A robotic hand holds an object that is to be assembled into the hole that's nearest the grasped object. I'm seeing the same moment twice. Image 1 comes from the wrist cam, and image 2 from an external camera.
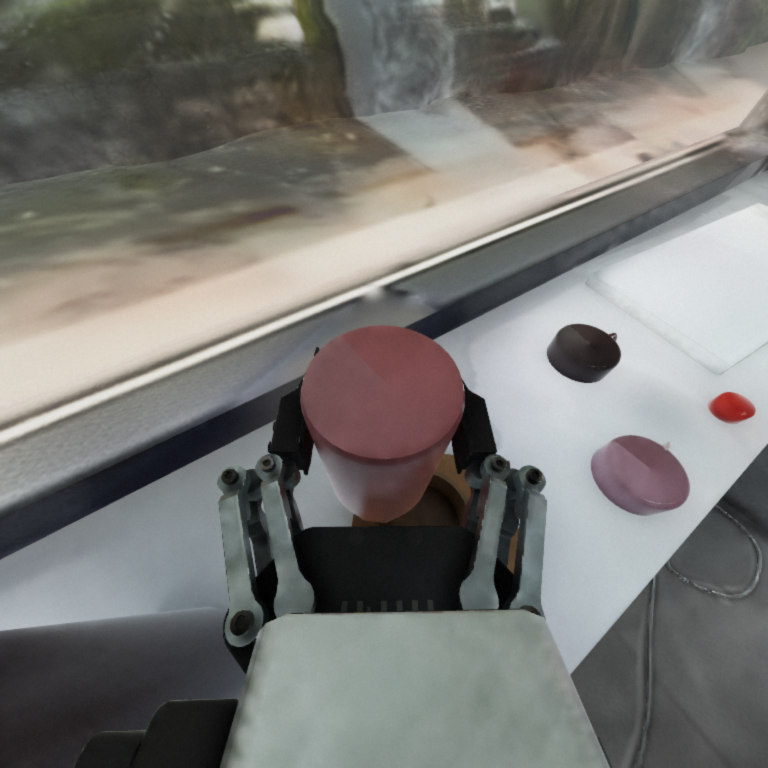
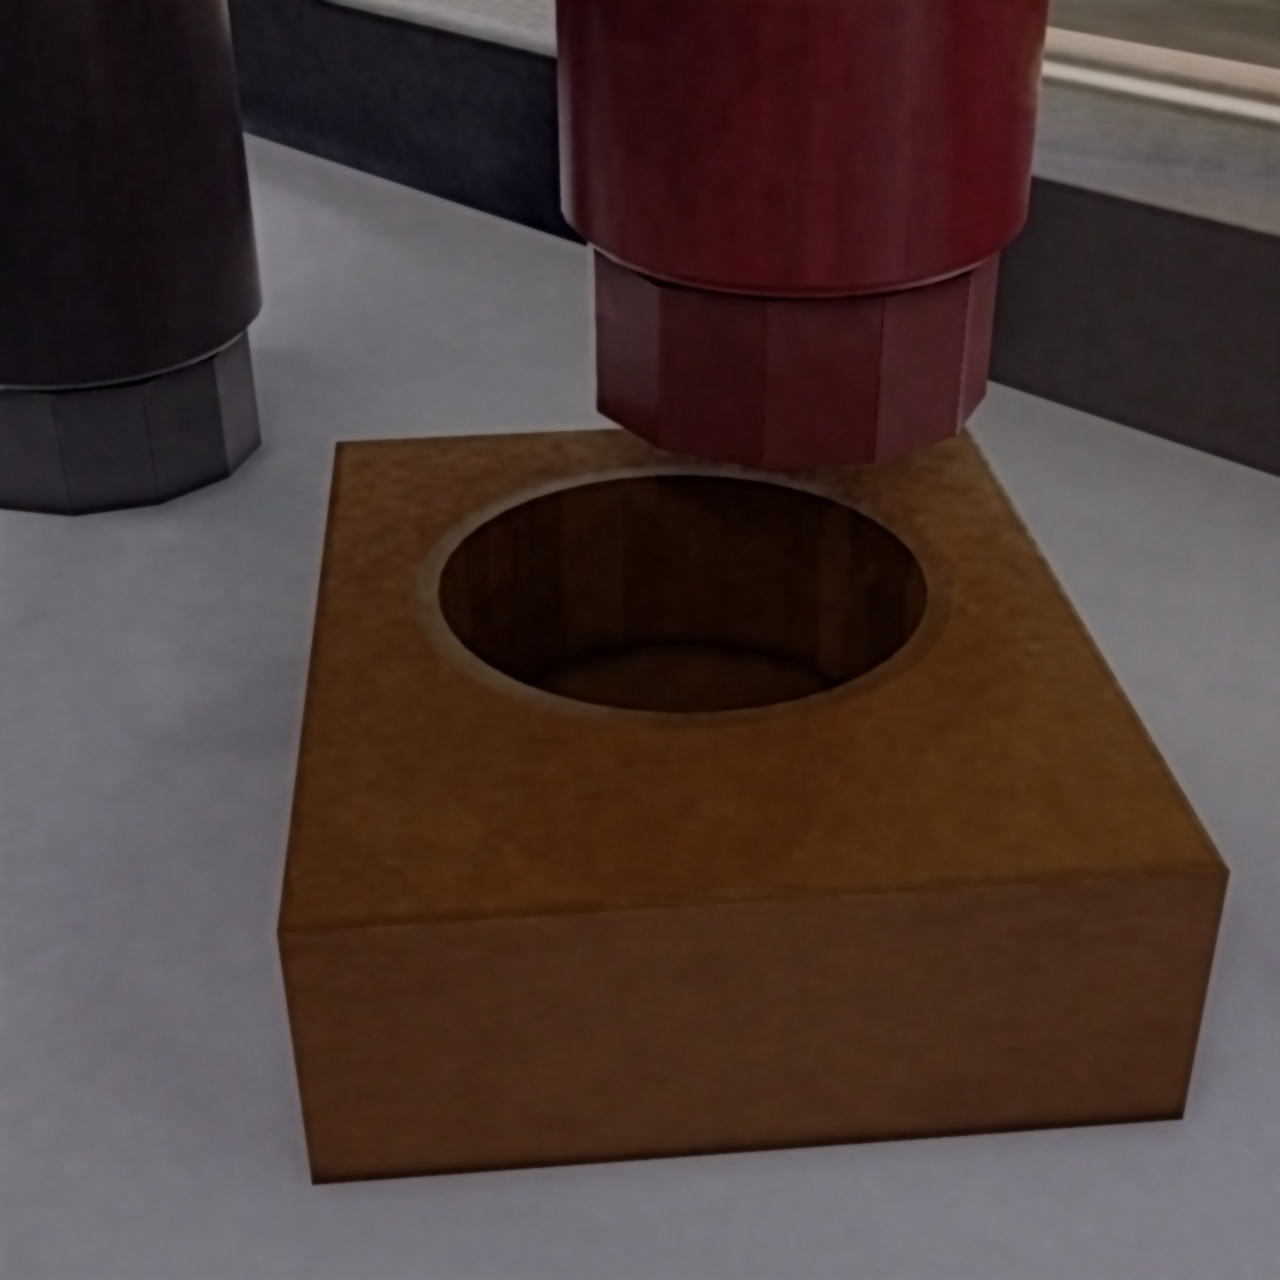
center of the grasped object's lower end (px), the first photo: (379, 480)
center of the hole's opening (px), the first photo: (423, 517)
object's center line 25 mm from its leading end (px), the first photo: (379, 469)
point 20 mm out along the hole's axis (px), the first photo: (427, 511)
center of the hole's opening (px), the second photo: (681, 580)
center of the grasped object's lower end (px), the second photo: (784, 382)
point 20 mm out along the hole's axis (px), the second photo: (681, 449)
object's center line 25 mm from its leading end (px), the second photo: (790, 224)
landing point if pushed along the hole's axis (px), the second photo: (782, 462)
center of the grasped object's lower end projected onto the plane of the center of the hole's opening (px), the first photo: (379, 485)
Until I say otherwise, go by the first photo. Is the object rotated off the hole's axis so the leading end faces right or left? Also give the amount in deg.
1 degree left
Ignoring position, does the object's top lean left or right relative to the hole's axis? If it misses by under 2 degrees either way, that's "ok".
ok
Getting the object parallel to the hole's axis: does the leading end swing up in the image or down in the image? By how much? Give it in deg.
0 degrees
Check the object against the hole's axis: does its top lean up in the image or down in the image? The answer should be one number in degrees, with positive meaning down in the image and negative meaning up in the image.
0
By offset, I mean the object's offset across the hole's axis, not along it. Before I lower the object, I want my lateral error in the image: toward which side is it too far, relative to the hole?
The left.
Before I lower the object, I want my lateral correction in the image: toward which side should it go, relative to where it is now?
The right.
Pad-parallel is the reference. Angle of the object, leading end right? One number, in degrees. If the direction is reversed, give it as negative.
0
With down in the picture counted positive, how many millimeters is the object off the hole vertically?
-23.7 mm
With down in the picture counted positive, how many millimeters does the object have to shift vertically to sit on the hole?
23.7 mm
